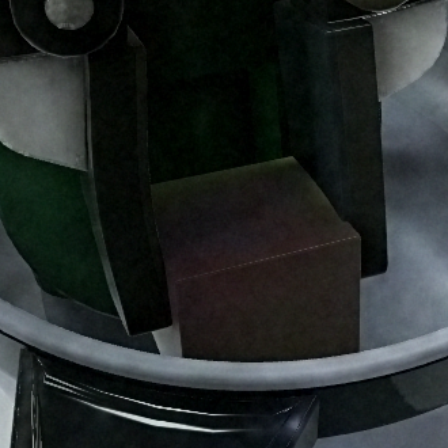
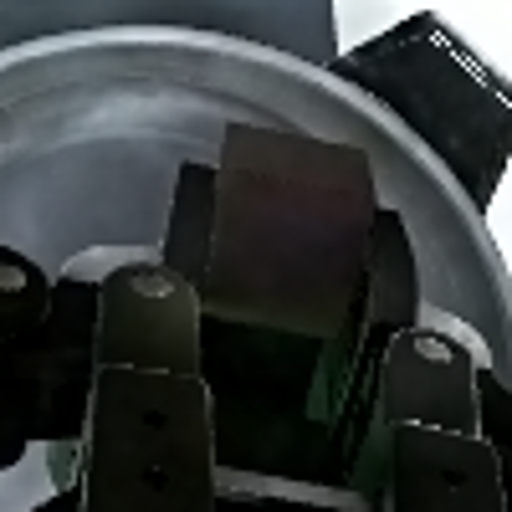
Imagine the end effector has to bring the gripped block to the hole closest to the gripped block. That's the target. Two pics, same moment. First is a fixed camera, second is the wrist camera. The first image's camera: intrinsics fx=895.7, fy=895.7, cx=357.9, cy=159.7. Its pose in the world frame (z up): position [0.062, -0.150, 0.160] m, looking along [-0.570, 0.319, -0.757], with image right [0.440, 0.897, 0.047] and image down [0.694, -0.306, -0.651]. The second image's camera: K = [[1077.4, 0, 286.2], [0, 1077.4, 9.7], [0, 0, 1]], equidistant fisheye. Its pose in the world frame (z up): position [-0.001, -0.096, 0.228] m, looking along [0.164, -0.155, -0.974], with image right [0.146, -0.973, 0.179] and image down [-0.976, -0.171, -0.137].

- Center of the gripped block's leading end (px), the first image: (220, 241)
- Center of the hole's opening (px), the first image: (204, 153)
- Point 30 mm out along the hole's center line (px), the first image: (268, 238)
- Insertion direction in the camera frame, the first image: [-0.42, -0.38, 0.82]
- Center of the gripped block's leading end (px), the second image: (266, 292)
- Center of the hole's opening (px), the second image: (249, 365)
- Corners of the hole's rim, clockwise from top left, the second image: (178, 312), (323, 338), (329, 423), (165, 395)
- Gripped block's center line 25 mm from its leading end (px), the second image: (297, 157)
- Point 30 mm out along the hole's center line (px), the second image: (286, 205)
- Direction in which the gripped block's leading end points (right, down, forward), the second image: [-0.21, 0.96, 0.18]
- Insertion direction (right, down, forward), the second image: [-0.20, 0.95, 0.24]
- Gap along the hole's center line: 8.0 mm
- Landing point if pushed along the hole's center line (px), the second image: (257, 330)
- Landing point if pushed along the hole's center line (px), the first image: (206, 219)

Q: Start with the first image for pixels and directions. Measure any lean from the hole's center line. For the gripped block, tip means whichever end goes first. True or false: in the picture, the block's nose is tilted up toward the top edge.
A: True

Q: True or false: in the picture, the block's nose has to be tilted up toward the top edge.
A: False

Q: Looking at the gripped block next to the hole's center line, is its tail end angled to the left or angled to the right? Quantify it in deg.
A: 0 degrees

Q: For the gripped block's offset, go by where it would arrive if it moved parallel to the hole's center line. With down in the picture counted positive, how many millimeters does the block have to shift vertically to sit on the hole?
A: -11.7 mm

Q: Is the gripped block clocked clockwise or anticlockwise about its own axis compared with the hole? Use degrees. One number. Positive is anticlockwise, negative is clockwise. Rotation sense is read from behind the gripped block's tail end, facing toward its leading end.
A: -1

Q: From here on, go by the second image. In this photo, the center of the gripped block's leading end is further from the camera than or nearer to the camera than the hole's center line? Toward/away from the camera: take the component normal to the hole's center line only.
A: Further
